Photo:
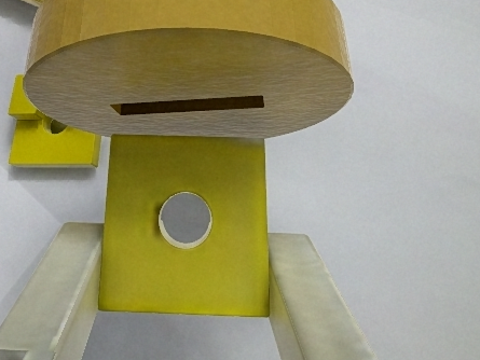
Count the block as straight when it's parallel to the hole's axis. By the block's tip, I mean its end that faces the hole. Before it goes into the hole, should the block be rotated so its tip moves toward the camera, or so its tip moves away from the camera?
It should be rotated so its tip moves away from the camera.

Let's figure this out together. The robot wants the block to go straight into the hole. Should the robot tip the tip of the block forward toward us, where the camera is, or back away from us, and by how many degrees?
Back away from us, 7 degrees.

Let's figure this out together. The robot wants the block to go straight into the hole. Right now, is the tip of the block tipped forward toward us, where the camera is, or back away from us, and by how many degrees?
Forward toward us, 7 degrees.
